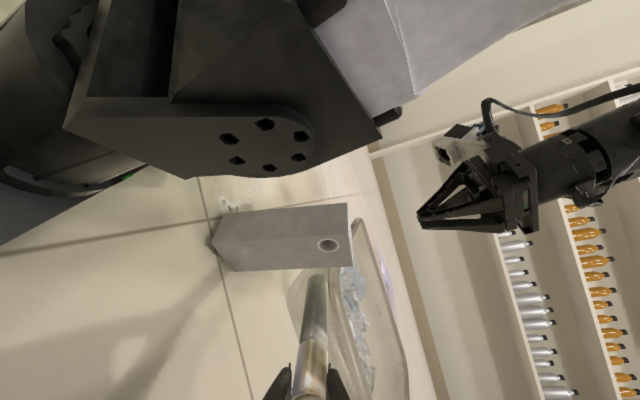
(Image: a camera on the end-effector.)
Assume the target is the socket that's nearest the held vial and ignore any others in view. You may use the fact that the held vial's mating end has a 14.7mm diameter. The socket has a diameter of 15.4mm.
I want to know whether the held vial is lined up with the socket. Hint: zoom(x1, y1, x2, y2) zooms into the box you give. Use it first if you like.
zoom(190, 190, 400, 400)
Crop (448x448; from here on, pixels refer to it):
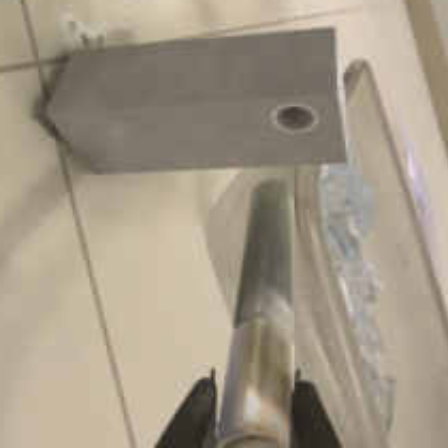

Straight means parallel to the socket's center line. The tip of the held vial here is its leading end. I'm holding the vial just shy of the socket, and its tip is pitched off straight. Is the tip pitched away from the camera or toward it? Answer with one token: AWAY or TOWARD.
AWAY

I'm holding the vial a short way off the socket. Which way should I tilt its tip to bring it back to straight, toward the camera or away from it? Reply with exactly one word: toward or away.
toward

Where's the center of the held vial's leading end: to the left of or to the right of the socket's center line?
left

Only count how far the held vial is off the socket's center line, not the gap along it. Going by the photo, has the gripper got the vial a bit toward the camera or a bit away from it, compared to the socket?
A bit toward the camera, 4.5 mm.

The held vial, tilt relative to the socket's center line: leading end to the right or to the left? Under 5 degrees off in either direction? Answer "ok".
ok

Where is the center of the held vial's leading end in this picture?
(272, 196)

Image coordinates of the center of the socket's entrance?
(295, 118)

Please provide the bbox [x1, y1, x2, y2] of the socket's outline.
[275, 106, 314, 130]

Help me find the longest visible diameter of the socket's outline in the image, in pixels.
39 px

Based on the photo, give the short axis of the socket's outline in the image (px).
23 px

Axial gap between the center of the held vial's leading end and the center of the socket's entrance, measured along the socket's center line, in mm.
35.5 mm

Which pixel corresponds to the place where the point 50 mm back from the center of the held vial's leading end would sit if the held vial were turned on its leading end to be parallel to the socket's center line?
(260, 370)

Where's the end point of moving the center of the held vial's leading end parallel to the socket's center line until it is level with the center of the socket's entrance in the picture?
(278, 110)
